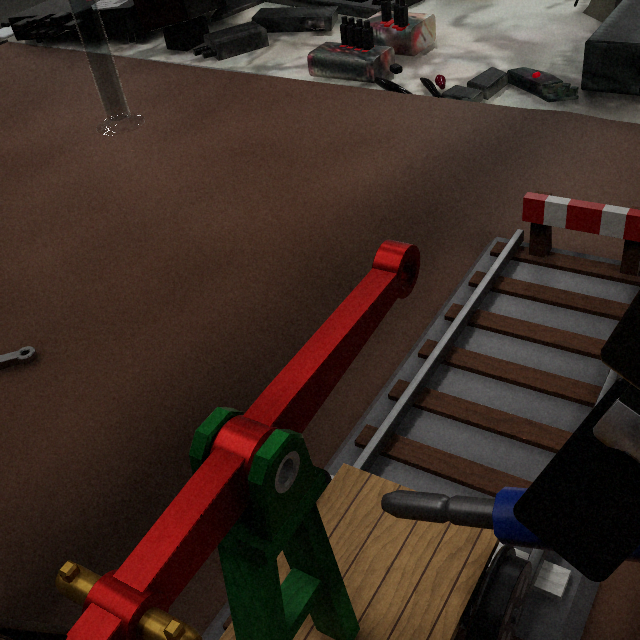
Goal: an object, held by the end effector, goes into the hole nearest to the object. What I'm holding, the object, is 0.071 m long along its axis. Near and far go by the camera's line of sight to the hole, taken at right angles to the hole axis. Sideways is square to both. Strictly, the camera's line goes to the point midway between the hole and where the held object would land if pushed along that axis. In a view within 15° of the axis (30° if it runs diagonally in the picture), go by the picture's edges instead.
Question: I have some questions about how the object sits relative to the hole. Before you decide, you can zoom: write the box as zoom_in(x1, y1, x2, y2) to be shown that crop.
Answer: zoom_in(220, 330, 530, 640)
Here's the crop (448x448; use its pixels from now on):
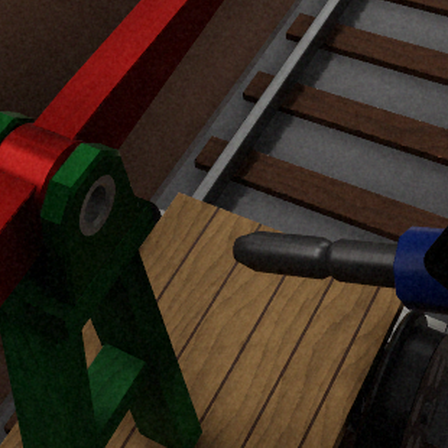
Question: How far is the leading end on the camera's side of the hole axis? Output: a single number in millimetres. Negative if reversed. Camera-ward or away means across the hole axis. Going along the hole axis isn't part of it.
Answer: -0.2
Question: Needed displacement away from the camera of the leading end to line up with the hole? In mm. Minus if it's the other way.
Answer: -0.2
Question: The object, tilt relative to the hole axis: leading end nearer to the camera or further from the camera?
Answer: Further
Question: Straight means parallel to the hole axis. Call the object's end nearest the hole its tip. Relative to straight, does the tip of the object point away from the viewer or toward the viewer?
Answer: away
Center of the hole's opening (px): (97, 205)
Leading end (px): (239, 249)
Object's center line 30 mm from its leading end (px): (400, 266)
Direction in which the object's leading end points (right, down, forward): [-0.81, 0.05, 0.59]
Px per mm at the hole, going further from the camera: 2.4
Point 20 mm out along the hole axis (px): (188, 242)
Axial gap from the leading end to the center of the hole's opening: 29.3 mm
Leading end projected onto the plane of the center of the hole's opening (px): (102, 194)
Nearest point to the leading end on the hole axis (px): (234, 261)
